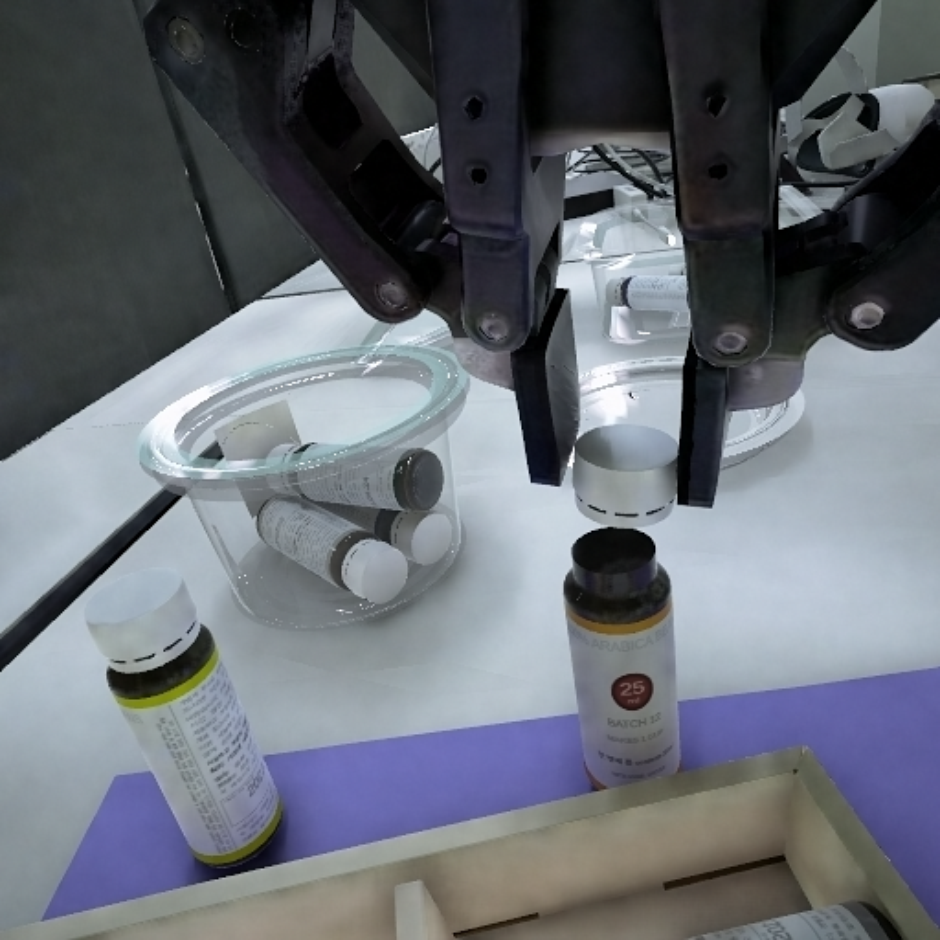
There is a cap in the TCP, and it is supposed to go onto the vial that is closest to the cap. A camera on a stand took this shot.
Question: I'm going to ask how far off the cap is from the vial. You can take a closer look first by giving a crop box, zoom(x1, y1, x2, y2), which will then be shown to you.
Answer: zoom(520, 410, 710, 600)
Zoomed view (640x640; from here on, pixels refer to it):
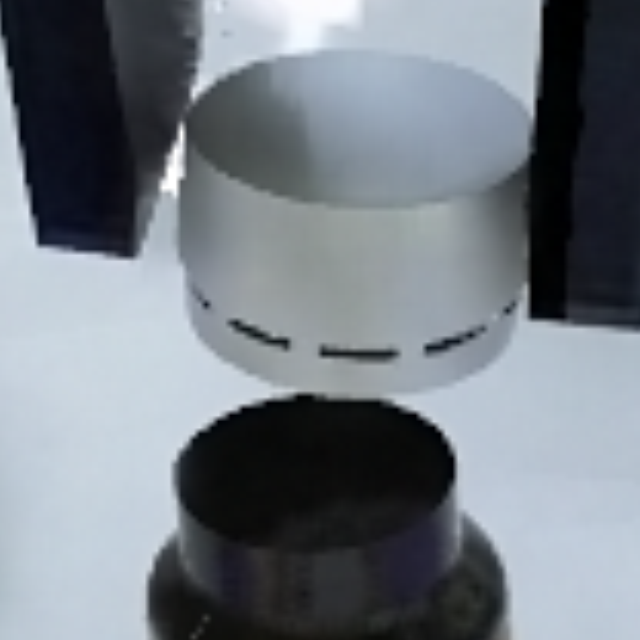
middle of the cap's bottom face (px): [349, 309]
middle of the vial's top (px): [313, 468]
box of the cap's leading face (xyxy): [186, 228, 517, 400]
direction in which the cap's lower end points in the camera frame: [0.06, 0.87, 0.49]
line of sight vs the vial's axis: 56°
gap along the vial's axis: 11 mm
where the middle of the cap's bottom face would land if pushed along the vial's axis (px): [360, 451]
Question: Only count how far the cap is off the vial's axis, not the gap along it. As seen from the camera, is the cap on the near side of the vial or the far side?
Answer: far
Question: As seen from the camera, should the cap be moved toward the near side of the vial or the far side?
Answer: near
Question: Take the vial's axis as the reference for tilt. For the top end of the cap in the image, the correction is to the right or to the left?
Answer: left
